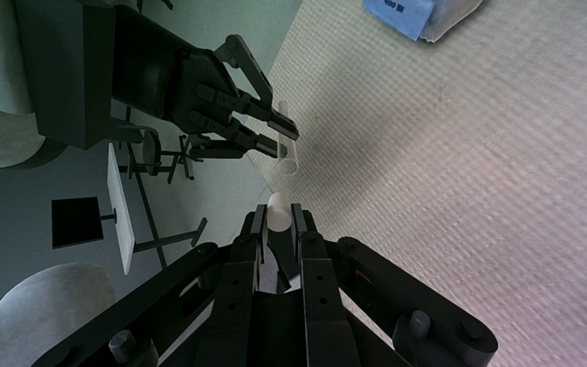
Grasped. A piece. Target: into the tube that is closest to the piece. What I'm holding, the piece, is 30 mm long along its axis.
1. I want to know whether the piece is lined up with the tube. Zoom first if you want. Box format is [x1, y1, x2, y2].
[210, 140, 340, 270]
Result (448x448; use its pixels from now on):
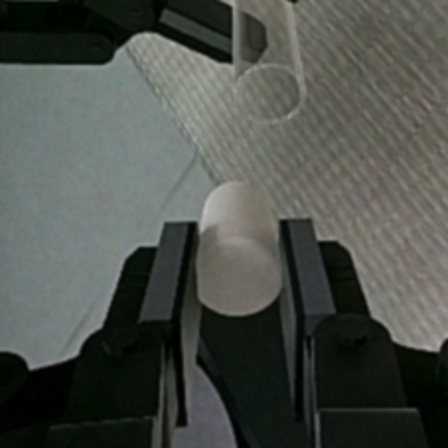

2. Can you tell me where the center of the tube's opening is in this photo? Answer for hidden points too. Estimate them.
(270, 95)

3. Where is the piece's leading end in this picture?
(237, 208)

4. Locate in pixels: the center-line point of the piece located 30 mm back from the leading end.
(237, 280)

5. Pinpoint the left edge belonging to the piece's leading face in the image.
(204, 210)

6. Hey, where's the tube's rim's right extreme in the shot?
(301, 94)

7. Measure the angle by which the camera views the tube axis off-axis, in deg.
34°

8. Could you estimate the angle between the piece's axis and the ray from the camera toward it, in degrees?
29°

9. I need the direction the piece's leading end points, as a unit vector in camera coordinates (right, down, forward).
[-0.07, -0.41, 0.91]

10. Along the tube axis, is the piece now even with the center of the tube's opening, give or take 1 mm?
no

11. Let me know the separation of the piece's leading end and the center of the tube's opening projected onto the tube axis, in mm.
34.4 mm

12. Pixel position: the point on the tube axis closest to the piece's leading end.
(276, 176)

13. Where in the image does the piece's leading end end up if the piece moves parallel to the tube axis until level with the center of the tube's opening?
(236, 126)

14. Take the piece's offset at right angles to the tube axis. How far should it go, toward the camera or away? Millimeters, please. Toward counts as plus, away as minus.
+10.0 mm

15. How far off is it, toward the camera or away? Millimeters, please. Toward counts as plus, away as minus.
-10.0 mm

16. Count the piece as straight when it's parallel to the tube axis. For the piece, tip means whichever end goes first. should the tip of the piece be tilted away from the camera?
no

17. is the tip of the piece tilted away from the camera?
yes

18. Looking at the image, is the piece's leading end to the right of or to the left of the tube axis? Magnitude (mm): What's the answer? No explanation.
left, 9.8 mm
